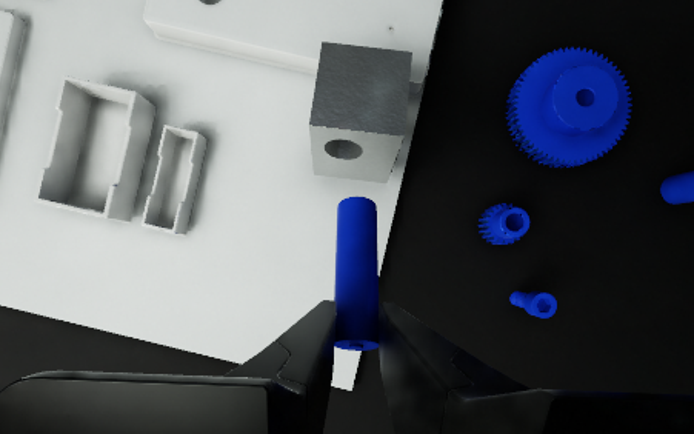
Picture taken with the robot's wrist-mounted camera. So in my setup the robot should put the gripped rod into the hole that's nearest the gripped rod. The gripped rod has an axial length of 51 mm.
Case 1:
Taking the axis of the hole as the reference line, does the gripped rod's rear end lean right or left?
right

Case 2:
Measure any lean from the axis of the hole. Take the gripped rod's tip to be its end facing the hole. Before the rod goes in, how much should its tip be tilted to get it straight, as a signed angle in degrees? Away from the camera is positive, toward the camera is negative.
-14°

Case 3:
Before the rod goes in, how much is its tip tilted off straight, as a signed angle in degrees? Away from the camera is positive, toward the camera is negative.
+14°

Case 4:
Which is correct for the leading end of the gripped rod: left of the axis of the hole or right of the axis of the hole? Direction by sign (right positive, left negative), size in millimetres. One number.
+8.1

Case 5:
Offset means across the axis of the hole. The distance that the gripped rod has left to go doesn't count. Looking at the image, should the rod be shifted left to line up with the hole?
Yes

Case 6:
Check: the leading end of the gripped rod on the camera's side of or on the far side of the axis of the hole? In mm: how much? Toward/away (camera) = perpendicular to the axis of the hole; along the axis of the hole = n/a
camera's side, 21.2 mm

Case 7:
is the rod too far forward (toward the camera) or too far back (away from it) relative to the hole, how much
too far forward, 21.2 mm

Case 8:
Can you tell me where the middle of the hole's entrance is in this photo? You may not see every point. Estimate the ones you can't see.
x=343, y=150

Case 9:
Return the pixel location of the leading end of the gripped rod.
x=356, y=206

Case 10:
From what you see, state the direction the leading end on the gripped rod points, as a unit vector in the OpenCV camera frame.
[0.03, -0.89, 0.45]

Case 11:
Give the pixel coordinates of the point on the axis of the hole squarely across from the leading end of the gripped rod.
x=333, y=222

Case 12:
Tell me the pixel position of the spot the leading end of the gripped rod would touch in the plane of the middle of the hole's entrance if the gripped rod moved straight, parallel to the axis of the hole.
x=366, y=124
